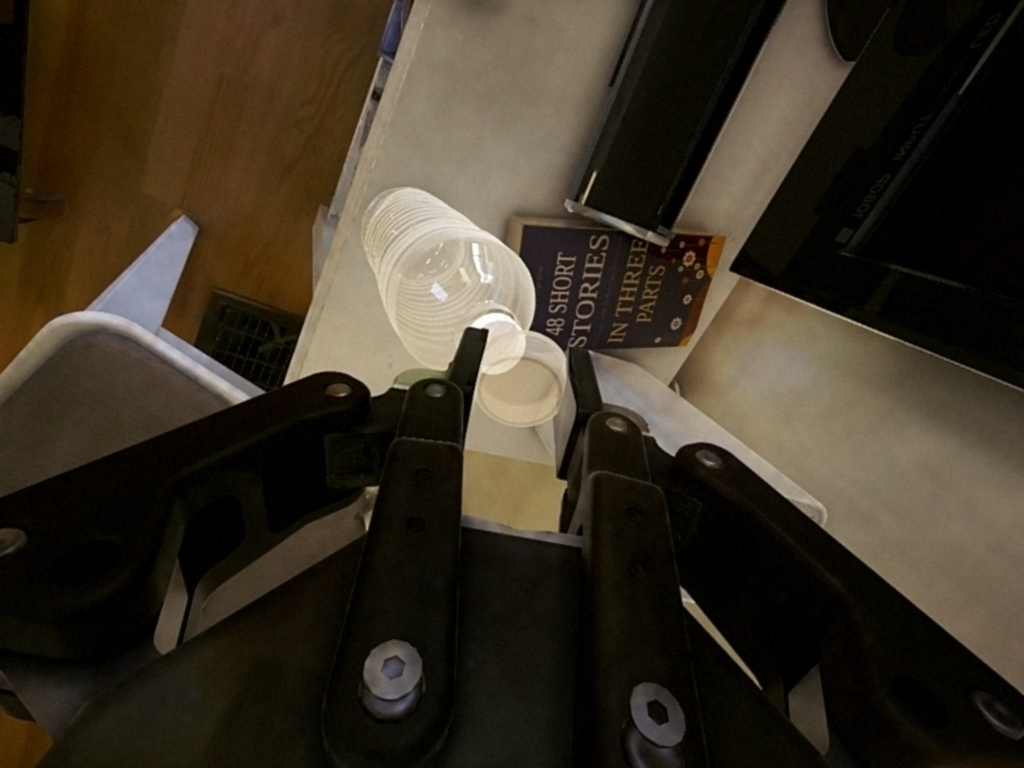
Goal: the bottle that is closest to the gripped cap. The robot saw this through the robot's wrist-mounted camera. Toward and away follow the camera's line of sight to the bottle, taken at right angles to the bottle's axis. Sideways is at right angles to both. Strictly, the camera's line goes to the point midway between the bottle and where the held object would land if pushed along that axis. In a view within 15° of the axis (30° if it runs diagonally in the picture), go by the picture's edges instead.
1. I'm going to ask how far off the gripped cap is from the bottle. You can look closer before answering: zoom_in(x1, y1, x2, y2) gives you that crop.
zoom_in(360, 250, 600, 490)
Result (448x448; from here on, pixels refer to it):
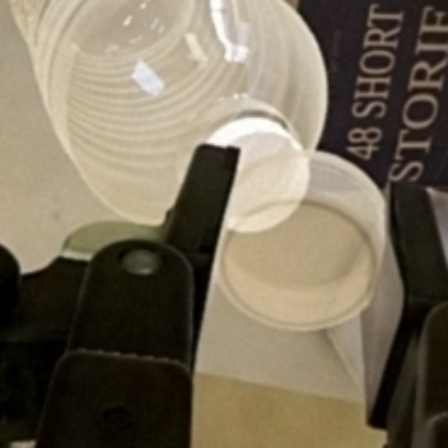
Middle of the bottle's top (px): x=257, y=183
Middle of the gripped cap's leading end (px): x=301, y=224
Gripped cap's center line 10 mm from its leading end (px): x=298, y=261
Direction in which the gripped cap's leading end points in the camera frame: [0.07, -0.58, 0.81]
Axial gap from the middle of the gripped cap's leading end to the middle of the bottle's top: 28.2 mm
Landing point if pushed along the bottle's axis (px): x=246, y=155
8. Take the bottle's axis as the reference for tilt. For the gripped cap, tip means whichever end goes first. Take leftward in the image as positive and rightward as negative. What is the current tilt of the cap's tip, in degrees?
-23°
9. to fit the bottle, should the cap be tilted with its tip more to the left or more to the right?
left
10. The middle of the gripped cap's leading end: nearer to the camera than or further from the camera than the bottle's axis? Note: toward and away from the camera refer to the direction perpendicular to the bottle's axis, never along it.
Nearer
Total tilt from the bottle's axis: 25 deg
